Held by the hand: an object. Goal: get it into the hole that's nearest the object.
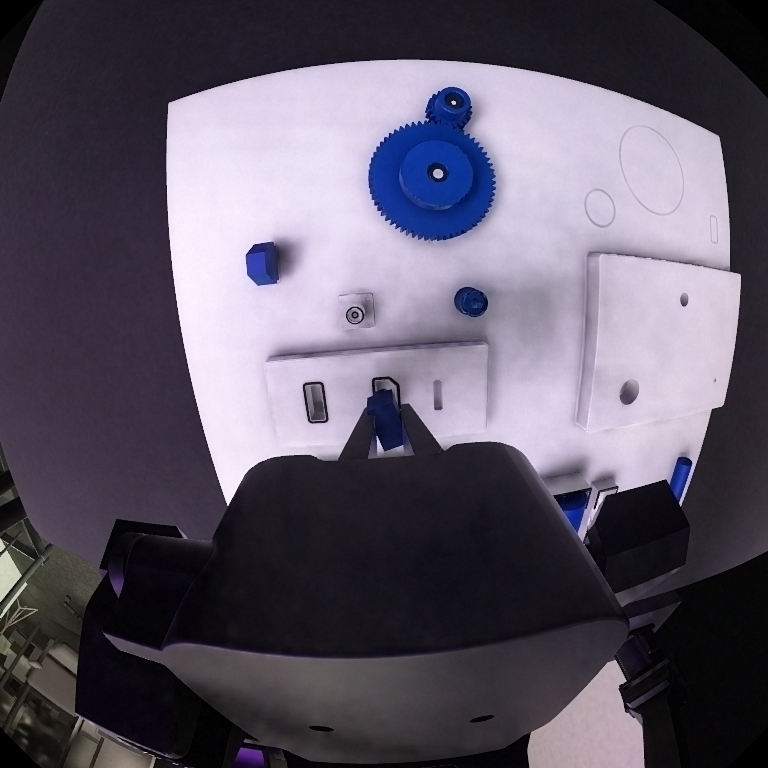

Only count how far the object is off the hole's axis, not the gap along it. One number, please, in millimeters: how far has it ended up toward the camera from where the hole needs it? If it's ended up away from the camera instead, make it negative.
-0.9 mm

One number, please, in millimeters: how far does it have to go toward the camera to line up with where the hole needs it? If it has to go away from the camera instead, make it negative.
+0.9 mm
